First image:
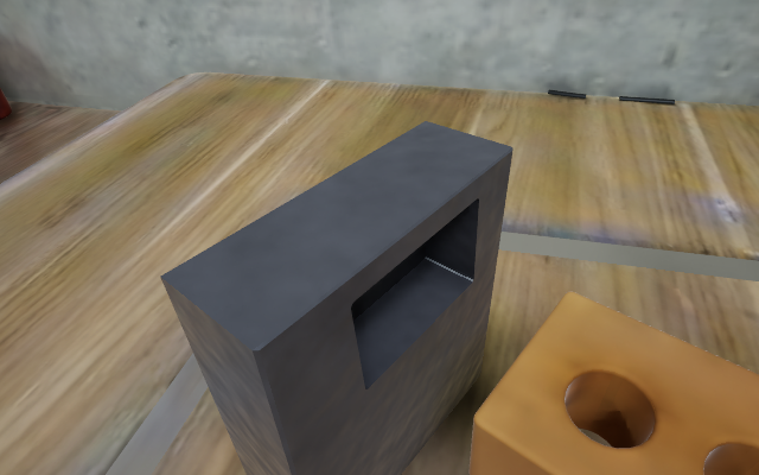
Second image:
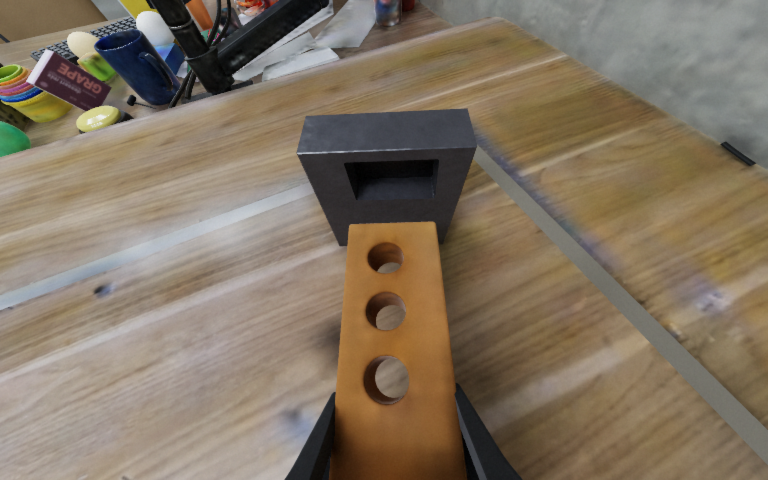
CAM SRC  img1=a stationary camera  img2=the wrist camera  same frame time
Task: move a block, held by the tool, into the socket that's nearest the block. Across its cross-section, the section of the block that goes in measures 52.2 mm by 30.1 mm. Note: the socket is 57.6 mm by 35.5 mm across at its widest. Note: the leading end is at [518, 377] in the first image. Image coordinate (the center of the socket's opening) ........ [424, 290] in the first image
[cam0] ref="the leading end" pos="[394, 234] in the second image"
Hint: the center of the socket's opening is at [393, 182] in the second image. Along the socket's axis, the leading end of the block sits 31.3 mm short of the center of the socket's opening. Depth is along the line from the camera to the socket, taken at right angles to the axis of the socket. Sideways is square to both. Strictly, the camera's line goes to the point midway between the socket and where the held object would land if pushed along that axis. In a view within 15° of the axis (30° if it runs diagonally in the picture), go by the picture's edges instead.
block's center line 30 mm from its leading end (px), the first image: [635, 446]
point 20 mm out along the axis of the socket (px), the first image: [486, 323]
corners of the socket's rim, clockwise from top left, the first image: [350, 304], [482, 194], [473, 281], [361, 396]
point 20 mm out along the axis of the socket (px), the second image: [393, 207]
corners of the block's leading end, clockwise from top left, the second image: [349, 223], [438, 220], [433, 244], [357, 246]
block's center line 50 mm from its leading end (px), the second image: [395, 316]
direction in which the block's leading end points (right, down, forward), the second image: [0.01, -0.88, 0.47]
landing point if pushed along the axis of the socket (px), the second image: [393, 195]
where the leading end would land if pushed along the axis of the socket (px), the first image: [423, 322]
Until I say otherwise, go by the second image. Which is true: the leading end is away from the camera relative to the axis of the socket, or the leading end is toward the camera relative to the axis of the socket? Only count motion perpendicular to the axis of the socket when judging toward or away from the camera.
away
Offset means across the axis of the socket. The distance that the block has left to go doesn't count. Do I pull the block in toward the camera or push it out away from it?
Pull it in toward the camera, 13 mm.
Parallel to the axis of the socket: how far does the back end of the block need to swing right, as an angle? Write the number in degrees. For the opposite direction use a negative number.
0
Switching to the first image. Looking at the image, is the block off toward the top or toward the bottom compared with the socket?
It's off toward the bottom of the image.
